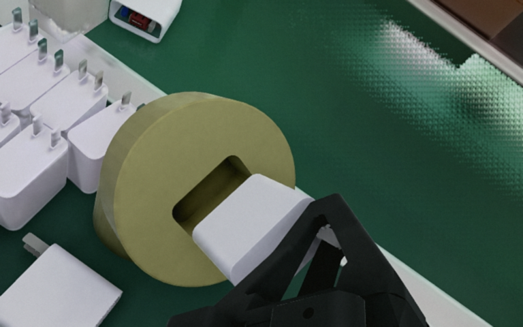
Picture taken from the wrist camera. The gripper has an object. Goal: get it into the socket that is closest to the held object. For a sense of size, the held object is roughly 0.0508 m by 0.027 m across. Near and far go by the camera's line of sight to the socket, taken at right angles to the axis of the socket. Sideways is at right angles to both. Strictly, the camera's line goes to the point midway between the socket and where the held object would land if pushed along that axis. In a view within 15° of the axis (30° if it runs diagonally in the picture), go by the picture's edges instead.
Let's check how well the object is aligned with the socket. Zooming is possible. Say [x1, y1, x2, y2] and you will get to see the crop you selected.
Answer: [130, 57, 400, 327]
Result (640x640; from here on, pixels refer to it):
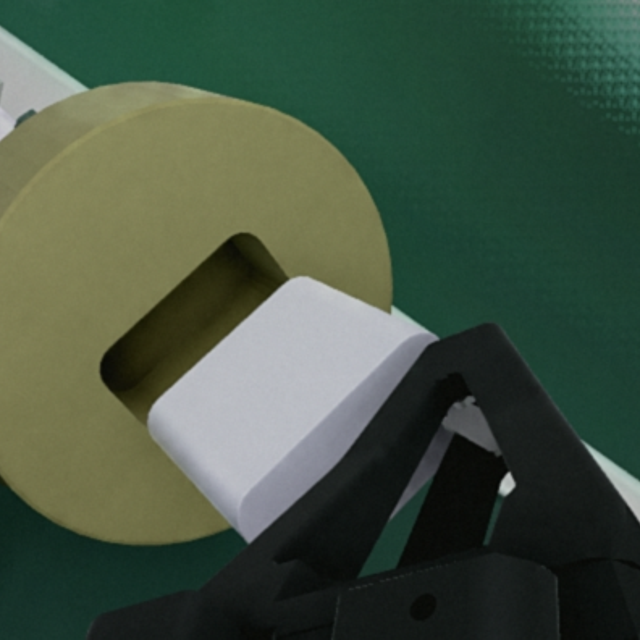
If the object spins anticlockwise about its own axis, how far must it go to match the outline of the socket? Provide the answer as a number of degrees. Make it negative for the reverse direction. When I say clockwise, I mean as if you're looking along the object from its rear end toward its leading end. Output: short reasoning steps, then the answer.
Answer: Across its leading end, its midline runs from (172, 459) to (335, 306)
Matched to the socket, that would run from (173, 460) to (334, 305)
So it's rolled about 1° clockwise
Answer: 1
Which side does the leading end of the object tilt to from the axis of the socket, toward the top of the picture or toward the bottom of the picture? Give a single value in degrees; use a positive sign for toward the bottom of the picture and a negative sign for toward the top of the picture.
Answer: 0
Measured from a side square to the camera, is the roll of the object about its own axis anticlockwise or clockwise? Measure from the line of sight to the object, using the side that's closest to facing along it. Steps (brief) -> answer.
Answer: Across its leading end, its midline runs from (172, 459) to (335, 306)
Square to the camera, that would run from (188, 473) to (321, 291)
So it's rolled about 13° clockwise
Answer: Clockwise
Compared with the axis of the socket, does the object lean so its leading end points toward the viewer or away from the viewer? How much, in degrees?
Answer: Away, 5 deg
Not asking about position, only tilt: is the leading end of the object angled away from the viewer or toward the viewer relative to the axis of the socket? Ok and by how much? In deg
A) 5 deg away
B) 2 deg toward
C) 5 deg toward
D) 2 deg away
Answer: A
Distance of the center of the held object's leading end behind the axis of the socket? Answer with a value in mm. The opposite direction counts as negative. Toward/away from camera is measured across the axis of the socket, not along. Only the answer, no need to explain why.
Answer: 2.9
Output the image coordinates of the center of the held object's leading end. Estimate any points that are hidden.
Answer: (255, 381)
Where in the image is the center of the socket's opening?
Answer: (201, 331)
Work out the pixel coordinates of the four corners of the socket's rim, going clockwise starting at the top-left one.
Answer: (88, 367), (246, 221), (304, 298), (157, 440)
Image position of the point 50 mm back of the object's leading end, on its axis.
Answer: (364, 460)
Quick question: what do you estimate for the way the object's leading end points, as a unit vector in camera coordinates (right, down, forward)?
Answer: [-0.45, -0.18, 0.88]
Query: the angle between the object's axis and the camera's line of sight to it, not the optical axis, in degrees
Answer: 30 deg
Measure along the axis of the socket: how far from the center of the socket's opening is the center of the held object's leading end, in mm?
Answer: 27.7 mm
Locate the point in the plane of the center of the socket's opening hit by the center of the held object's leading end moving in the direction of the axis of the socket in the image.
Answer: (205, 343)
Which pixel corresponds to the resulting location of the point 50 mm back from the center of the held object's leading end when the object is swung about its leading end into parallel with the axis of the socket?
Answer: (378, 472)
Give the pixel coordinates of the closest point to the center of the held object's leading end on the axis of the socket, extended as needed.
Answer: (252, 368)
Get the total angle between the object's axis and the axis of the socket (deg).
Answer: 5 deg
